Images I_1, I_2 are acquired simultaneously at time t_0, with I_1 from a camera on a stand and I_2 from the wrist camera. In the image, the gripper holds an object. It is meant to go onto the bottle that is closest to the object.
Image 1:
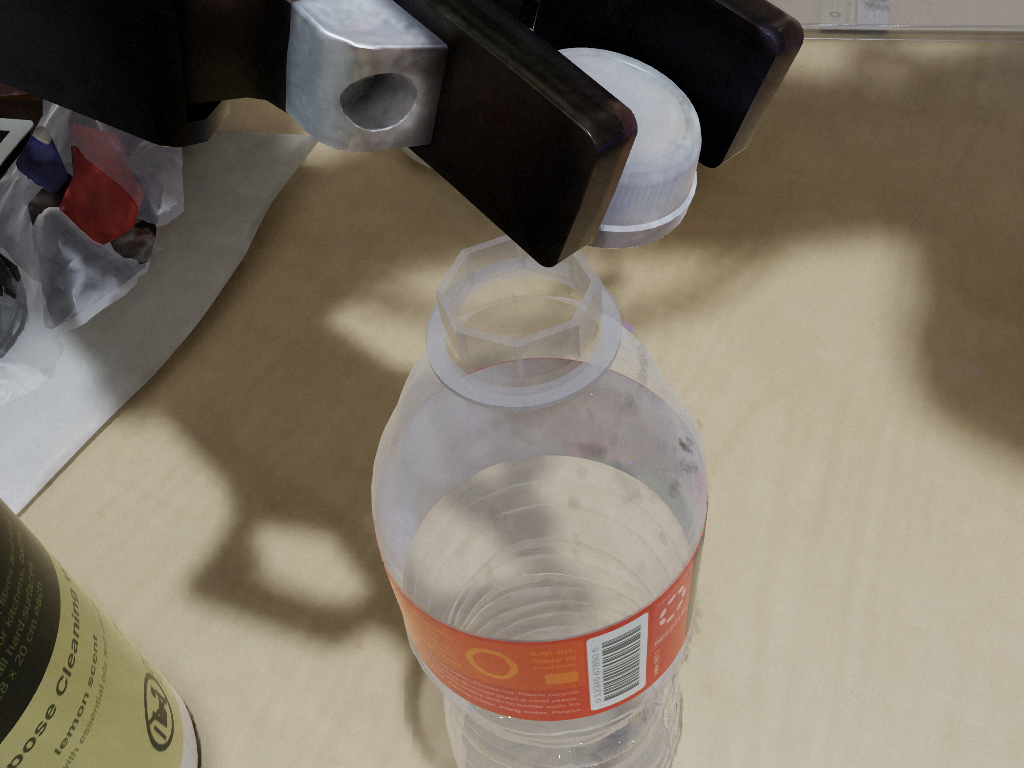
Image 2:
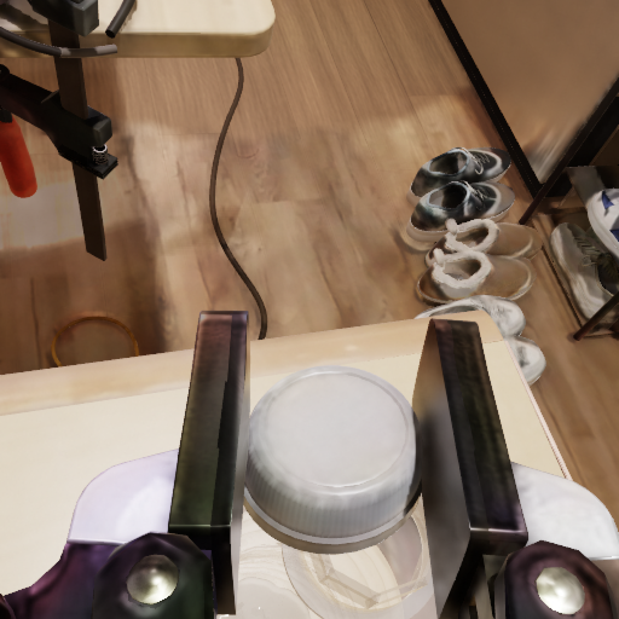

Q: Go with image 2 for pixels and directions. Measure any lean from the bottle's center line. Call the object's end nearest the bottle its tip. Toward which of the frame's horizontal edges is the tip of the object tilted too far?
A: Toward the bottom edge
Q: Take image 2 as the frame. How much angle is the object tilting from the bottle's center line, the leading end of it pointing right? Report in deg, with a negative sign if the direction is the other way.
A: 8
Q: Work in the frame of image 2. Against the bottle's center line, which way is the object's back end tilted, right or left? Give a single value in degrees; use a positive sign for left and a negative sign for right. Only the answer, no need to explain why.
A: 8
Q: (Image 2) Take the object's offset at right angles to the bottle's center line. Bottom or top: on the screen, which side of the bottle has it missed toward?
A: top
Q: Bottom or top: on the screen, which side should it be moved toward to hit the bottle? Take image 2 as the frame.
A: bottom
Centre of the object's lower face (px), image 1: (589, 171)
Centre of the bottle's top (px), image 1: (517, 284)
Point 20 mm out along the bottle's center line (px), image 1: (505, 176)
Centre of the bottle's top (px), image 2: (378, 526)
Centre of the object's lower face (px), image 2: (330, 469)
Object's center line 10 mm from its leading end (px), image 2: (334, 431)
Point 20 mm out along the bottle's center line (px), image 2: (413, 491)
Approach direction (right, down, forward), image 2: [-0.19, 0.53, 0.83]
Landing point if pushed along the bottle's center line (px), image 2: (311, 498)
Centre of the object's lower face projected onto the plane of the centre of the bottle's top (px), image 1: (591, 253)
